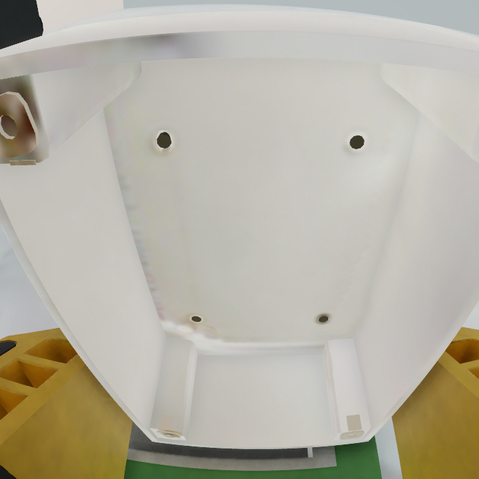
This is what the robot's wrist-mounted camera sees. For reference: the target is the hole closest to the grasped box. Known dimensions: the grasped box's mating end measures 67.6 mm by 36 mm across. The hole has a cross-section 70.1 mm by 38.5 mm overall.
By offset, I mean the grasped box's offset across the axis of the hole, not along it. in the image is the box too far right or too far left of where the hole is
too far right
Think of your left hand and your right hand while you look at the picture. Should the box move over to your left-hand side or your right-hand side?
It should move over to the left-hand side.
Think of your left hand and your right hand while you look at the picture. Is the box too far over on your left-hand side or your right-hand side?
It's too far over on the right-hand side.
